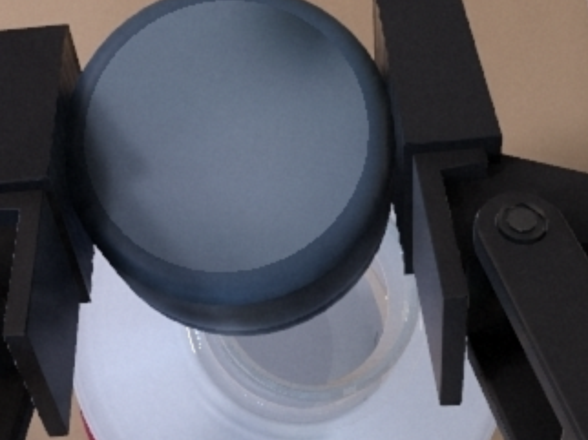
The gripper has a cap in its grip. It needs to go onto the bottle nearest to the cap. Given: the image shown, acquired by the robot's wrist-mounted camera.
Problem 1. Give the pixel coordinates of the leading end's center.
(241, 183)
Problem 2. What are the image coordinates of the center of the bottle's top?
(315, 286)
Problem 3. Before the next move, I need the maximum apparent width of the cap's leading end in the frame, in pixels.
298 px
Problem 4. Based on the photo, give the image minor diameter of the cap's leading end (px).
288 px
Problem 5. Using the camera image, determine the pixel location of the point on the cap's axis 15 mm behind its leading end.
(227, 138)
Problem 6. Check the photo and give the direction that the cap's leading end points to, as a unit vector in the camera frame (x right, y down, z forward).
[0.12, 0.41, 0.90]
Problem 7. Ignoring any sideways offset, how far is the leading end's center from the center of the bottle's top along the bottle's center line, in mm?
Can't tell exactly from nearly end-on: about 6 to 20 mm. A side view would settle it.
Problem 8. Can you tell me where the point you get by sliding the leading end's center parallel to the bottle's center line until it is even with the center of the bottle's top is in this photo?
(236, 209)
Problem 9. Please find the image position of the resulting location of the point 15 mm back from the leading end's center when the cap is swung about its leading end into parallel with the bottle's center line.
(247, 154)
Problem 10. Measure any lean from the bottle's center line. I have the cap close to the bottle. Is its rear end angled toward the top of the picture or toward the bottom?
Top
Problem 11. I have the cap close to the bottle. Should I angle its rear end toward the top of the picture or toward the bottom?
Bottom
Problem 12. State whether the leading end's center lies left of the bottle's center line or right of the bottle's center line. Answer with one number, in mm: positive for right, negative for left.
-9
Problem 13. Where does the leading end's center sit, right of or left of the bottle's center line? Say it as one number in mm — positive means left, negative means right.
9
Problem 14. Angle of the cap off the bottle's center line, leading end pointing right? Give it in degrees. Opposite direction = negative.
7
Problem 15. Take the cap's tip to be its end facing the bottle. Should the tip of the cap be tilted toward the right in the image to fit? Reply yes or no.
no
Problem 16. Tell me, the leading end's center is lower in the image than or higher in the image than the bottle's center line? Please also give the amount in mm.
higher, 9 mm
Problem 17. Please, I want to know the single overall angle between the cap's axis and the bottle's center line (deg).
9°
